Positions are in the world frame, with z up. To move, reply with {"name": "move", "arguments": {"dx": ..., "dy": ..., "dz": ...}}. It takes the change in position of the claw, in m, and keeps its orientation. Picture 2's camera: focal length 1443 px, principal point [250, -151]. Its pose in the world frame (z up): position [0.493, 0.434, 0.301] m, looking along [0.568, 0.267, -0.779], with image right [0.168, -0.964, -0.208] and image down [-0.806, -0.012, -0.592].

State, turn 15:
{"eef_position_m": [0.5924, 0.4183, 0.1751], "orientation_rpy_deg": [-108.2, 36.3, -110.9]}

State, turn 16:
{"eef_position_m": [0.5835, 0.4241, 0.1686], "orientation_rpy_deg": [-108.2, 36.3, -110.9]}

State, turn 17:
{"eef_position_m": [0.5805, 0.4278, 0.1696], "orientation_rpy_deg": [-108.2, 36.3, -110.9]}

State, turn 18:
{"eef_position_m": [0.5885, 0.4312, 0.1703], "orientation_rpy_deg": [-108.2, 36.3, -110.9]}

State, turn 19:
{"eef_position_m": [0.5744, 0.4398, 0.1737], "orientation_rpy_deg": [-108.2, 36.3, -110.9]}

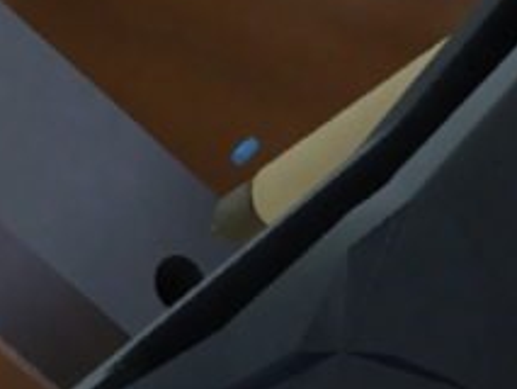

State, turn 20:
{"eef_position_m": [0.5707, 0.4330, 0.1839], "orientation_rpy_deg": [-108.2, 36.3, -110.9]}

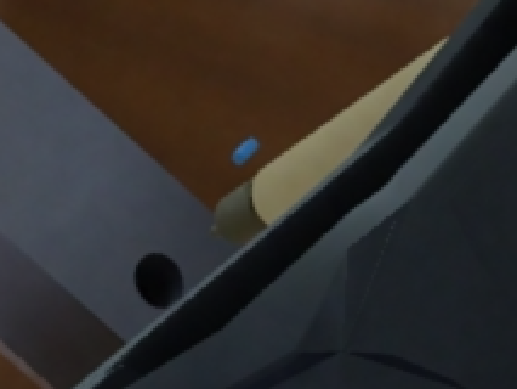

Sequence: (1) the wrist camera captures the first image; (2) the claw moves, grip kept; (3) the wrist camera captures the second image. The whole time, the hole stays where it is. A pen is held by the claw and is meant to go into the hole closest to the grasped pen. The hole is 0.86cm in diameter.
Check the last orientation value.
[-108.2, 36.3, -110.9]
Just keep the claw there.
{"name": "move", "arguments": {"dx": 0.0000, "dy": 0.0000, "dz": 0.0000}}
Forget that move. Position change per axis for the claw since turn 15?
[-0.0217, 0.0147, 0.0088]
